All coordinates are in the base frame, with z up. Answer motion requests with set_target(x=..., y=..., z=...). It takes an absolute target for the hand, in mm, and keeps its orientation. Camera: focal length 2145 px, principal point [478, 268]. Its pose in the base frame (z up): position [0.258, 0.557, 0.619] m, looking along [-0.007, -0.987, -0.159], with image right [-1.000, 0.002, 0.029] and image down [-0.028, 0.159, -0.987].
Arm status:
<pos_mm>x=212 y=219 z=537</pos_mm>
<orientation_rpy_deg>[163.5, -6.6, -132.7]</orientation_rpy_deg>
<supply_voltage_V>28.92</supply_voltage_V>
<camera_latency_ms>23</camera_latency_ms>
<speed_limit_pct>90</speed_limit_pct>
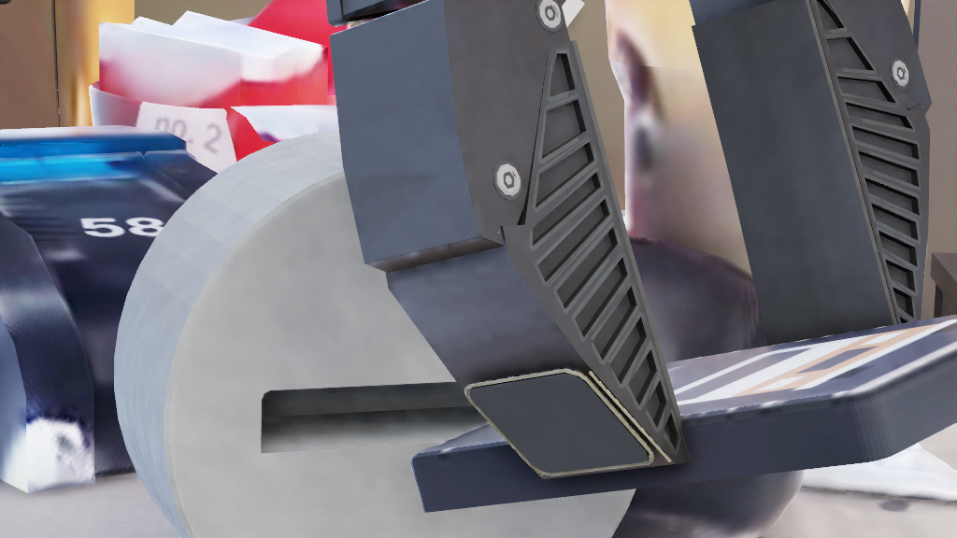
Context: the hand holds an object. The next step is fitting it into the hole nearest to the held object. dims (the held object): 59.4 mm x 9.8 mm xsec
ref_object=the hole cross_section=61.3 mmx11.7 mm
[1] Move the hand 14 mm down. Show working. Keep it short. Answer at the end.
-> Now at x=212 y=219 z=537
Move by x=0 y=0 z=-14
x: 212 + 0 = 212
y: 219 + 0 = 219
z: 537 - 14 = 523
Final answer: set_target(x=212, y=219, z=523)
